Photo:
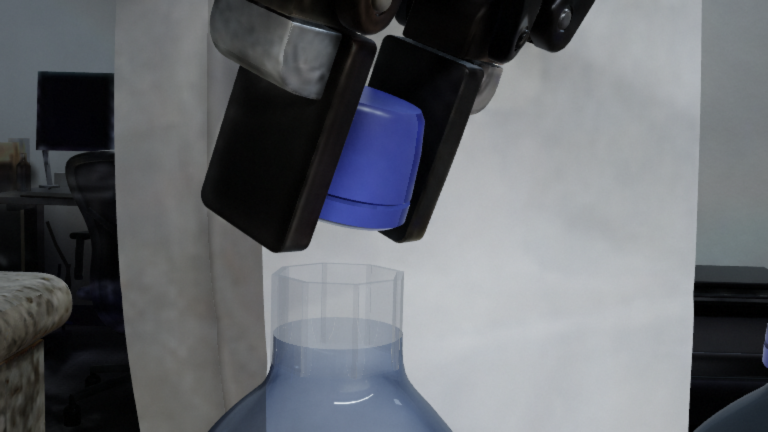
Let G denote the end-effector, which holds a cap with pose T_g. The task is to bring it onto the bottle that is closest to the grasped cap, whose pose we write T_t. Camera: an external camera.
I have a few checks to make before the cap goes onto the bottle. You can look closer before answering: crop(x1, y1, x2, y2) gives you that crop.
crop(200, 100, 470, 370)
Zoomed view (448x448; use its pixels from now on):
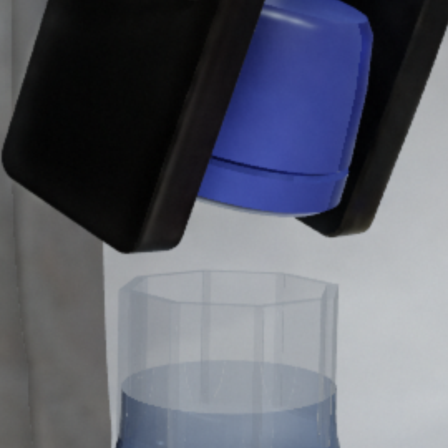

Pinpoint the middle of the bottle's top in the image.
[232, 286]

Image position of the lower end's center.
[205, 166]

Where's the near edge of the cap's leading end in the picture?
[196, 204]

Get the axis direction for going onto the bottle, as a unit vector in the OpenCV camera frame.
[-0.03, 1.00, 0.09]

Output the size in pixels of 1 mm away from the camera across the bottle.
1.4

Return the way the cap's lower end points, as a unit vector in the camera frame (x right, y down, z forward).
[-0.29, 0.92, 0.26]

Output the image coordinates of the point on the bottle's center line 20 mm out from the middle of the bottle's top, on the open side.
[236, 114]

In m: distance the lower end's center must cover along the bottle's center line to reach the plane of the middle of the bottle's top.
0.0140 m

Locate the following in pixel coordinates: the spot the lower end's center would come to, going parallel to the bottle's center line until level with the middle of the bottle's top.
[203, 287]

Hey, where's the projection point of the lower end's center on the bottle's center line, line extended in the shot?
[234, 166]

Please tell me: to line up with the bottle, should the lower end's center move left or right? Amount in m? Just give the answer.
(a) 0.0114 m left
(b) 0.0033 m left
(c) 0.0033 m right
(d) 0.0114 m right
c

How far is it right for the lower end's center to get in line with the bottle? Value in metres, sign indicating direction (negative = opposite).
0.0033

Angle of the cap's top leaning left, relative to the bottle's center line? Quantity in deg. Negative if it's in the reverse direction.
-15

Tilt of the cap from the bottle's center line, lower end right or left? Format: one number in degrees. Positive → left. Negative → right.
15

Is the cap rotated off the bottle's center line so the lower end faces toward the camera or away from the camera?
Away

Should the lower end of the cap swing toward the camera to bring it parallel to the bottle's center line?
Yes

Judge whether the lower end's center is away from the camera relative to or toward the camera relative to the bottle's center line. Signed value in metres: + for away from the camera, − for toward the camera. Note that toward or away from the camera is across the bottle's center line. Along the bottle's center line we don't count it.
-0.0008

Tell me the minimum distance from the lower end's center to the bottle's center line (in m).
0.0034
